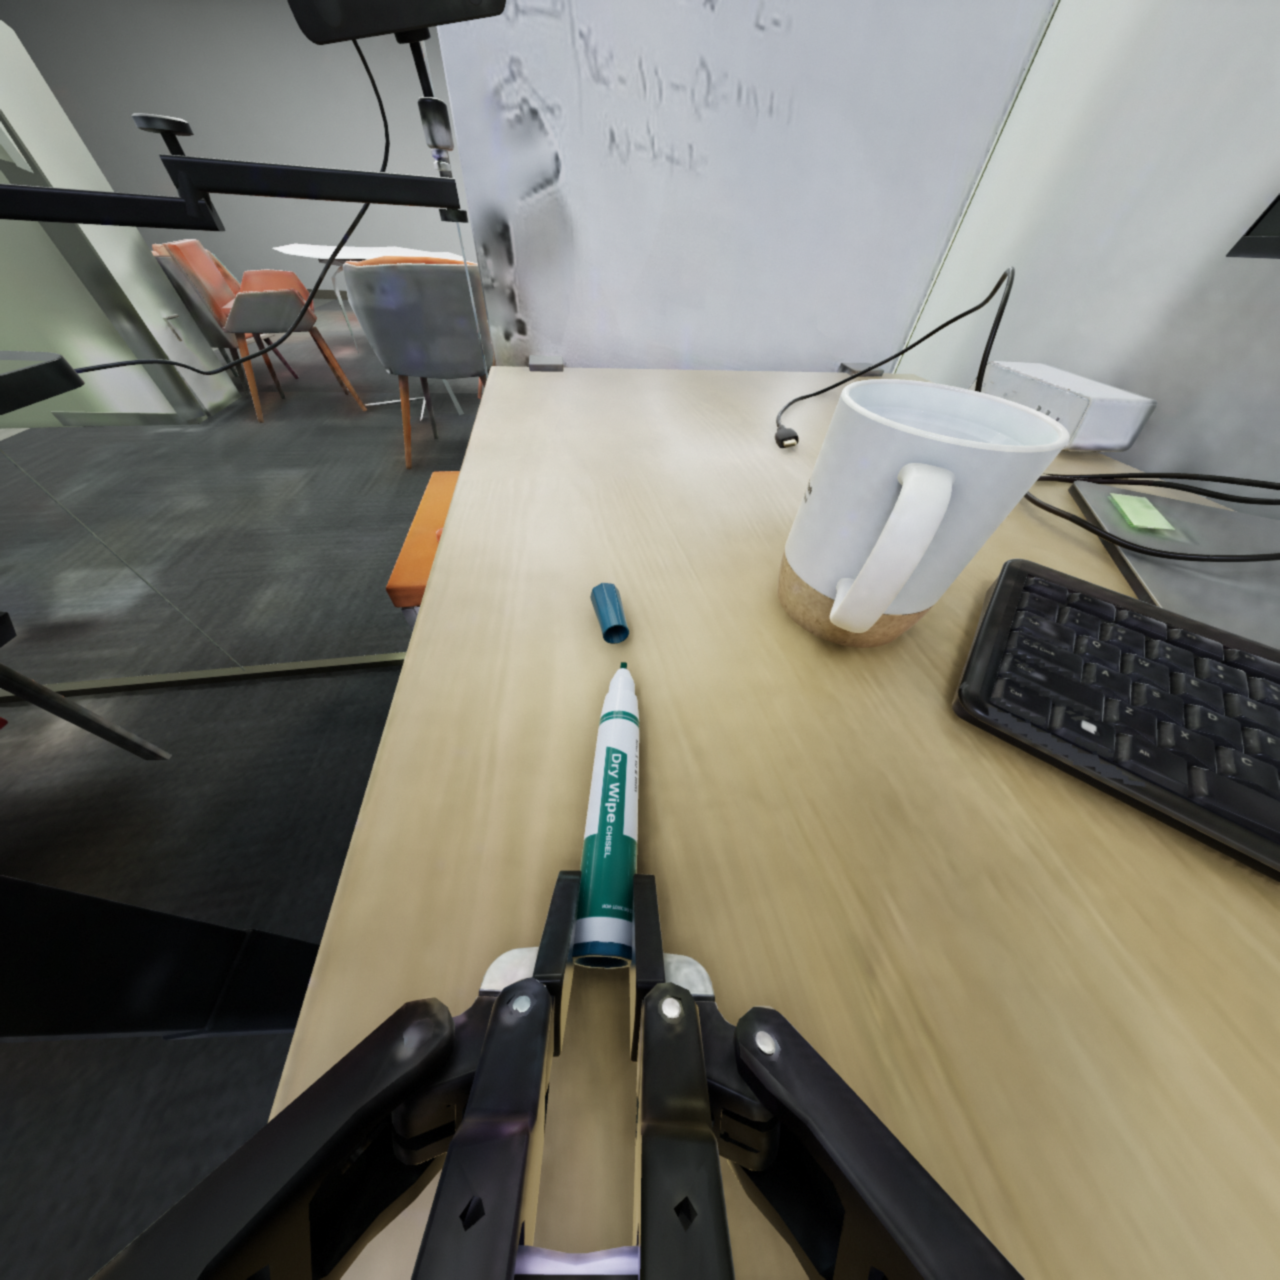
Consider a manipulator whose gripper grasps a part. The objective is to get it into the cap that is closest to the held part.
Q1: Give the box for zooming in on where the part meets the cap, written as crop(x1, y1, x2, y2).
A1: crop(570, 610, 690, 730)
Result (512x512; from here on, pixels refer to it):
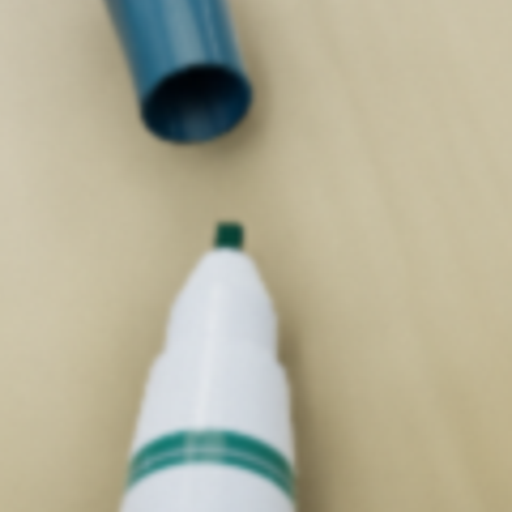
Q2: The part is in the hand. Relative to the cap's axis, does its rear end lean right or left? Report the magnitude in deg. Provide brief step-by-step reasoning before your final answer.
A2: Leading end at (230, 227)
30 mm back along its center line: (215, 426)
If it were straight, that would be at (289, 433)
The difference has a component of 68.7 px left
At about 9.31 px/mm, that's 68.7 / 9.31 = 7.4 mm
Its rear end leans asin(7.4 / 30) = 14° that way, so its leading end points right
=> 14 degrees left
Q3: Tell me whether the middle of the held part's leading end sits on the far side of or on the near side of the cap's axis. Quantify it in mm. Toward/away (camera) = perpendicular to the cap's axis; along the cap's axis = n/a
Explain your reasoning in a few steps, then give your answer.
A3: Leading end at (230, 227), cap at (196, 104)
Gap along the axis ≈ 17.7 mm
Pushed straight in, it lands at (200, 123)
Its miss has a component of 19.9 px to the far side
Scale that way ≈ 5.42 px/mm
Offset = 19.9 / 5.42 = 3.7 mm
=> 3.7 mm to the far side
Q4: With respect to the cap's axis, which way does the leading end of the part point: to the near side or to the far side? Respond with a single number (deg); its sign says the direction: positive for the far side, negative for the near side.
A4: 7
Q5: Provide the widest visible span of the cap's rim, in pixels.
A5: 103
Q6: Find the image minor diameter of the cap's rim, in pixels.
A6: 71
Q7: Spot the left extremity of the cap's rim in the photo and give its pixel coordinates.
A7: (146, 118)
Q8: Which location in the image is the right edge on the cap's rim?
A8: (246, 89)
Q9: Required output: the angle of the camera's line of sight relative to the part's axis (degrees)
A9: 46
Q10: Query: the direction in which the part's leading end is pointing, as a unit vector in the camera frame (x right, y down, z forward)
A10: [0.02, -0.67, 0.74]
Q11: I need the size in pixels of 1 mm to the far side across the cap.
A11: 5.5
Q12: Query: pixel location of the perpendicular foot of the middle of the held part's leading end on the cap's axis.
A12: (226, 207)
